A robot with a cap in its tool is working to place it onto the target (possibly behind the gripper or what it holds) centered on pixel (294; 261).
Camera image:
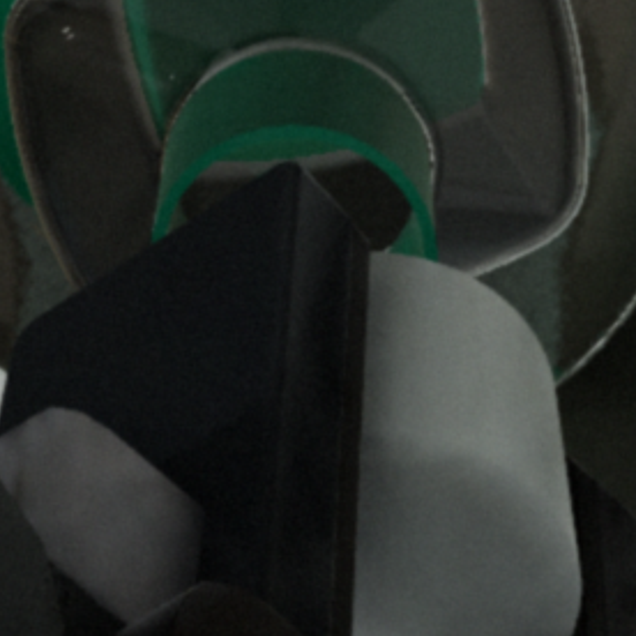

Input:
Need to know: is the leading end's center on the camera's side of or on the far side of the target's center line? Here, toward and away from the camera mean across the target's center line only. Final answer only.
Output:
Camera's side
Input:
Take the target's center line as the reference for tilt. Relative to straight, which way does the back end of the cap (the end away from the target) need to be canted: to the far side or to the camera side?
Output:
Camera side
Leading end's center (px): (362, 413)
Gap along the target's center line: 27.5 mm
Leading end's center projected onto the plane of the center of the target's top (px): (356, 230)
